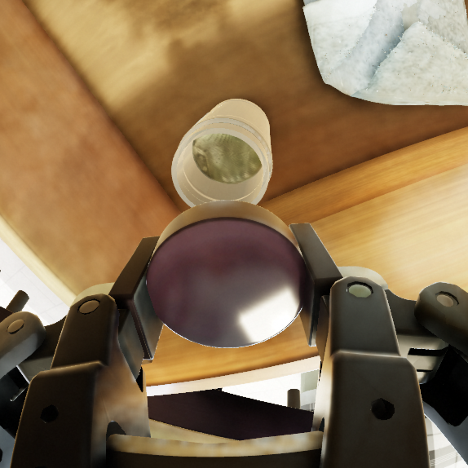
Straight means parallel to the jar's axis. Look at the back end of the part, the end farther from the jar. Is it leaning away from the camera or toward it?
Toward it
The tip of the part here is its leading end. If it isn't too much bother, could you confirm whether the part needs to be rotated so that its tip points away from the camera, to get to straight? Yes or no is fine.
No
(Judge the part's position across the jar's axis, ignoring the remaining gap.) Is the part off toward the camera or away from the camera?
away from the camera
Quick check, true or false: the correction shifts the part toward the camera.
True
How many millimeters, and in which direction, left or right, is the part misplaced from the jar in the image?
9.9 mm, right
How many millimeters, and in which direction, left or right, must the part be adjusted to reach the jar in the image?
9.9 mm, left
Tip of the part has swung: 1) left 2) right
1
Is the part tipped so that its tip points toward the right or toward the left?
Its tip points toward the left.
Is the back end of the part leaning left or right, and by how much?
Right, 4.2°
